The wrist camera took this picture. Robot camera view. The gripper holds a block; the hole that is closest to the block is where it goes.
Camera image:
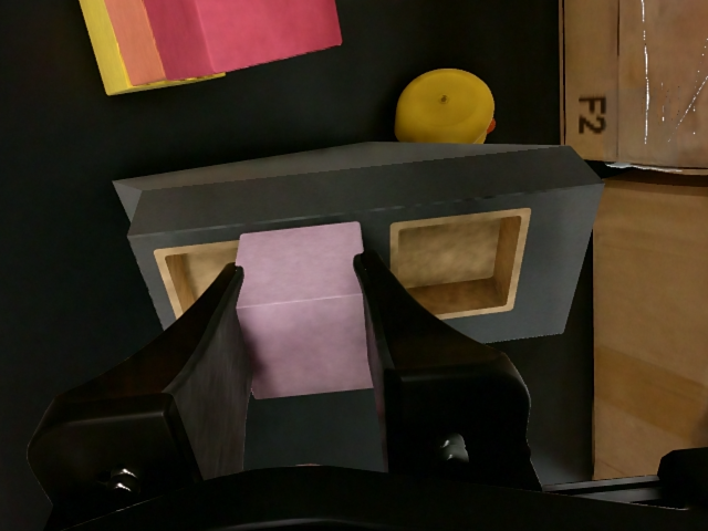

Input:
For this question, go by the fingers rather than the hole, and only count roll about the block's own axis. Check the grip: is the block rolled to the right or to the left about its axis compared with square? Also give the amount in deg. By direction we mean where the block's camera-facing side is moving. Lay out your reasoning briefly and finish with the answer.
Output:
Across its leading end, its midline runs from (250, 279) to (364, 267)
Square in the fingers, that would run from (250, 278) to (364, 268)
So it's rolled about 1° to the left
So: 1° left

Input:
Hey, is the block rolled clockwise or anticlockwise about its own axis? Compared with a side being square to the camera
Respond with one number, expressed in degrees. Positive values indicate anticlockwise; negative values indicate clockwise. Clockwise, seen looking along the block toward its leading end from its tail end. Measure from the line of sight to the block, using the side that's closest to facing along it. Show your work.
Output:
Across its leading end, its midline runs from (250, 279) to (364, 267)
Square to the camera, that would run from (249, 273) to (364, 273)
So it's rolled about 8° anticlockwise
So: 8

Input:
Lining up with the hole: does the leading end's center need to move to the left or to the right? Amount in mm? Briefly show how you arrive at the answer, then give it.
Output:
Leading end at (307, 273), hole at (240, 296)
Gap along the axis ≈ 2.1 mm
Pushed straight in, it lands at (307, 269)
Its miss has a component of 66.7 px to the right
Scale that way ≈ 3.21 px/mm
Offset = 66.7 / 3.21 = 20.8 mm
So: 20.8 mm left

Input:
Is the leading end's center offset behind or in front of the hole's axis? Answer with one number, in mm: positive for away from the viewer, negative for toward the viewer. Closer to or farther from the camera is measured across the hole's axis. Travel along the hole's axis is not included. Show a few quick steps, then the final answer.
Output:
Leading end at (307, 273), hole at (240, 296)
Gap along the axis ≈ 2.1 mm
Pushed straight in, it lands at (307, 269)
Its miss has a component of 26.0 px toward the viewer
Scale that way ≈ 2.41 px/mm
Offset = 26.0 / 2.41 = 10.8 mm
So: -10.8

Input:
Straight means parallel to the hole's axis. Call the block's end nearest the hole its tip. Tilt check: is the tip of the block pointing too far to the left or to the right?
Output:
right

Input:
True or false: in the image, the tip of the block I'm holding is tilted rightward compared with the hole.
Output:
True
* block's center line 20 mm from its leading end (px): (307, 317)
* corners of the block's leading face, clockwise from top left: (238, 233), (359, 219), (368, 309), (261, 320)
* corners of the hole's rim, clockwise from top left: (162, 255), (294, 241), (307, 330), (193, 344)
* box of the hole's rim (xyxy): [162, 241, 307, 344]
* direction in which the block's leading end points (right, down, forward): [-0.07, -0.60, 0.80]
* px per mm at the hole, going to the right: 3.2
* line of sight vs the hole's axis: 42°
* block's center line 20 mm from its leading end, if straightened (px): (311, 319)
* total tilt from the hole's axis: 4°
